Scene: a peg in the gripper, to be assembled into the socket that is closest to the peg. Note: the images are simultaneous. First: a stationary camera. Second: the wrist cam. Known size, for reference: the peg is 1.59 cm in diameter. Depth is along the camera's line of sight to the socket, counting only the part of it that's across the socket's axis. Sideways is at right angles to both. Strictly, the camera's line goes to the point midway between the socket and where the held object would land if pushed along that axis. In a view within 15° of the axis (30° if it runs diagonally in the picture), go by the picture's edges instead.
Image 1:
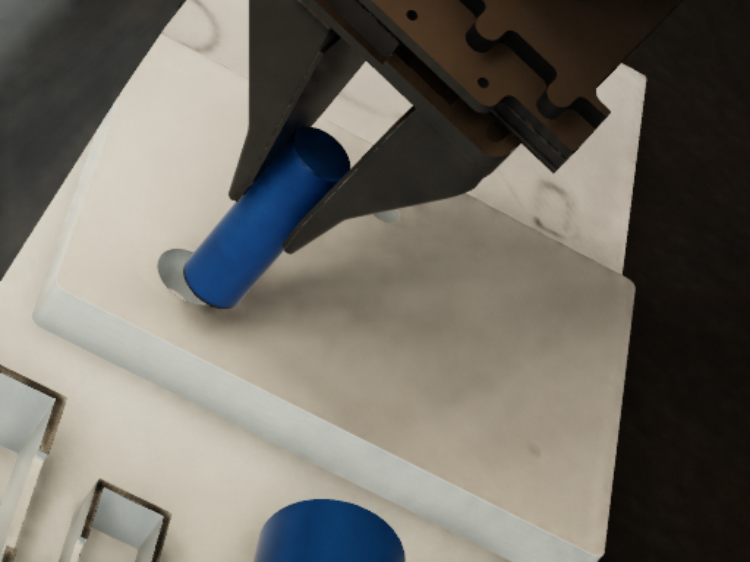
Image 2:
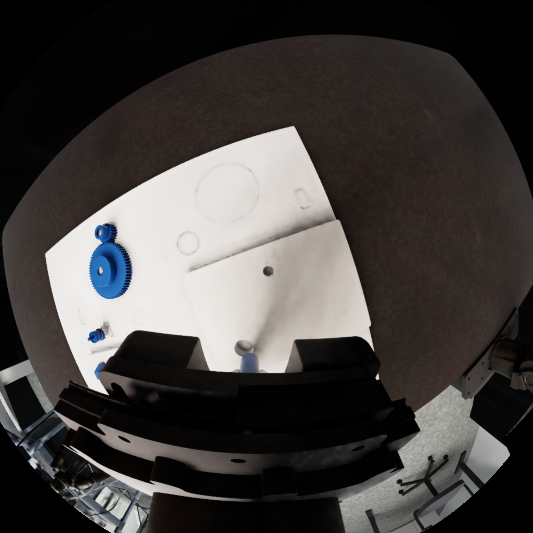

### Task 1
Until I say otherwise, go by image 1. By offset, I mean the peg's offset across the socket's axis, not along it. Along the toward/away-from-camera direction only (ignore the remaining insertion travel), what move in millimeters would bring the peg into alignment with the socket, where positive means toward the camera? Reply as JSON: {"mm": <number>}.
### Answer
{"mm": -8.7}
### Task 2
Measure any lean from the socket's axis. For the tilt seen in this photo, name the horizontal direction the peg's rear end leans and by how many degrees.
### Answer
Right, 3.8°
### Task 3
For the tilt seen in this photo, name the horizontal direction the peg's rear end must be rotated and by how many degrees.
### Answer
Left, 3.8°
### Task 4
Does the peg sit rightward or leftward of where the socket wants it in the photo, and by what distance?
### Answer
Rightward, 5.1 mm
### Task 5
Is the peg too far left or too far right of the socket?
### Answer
right
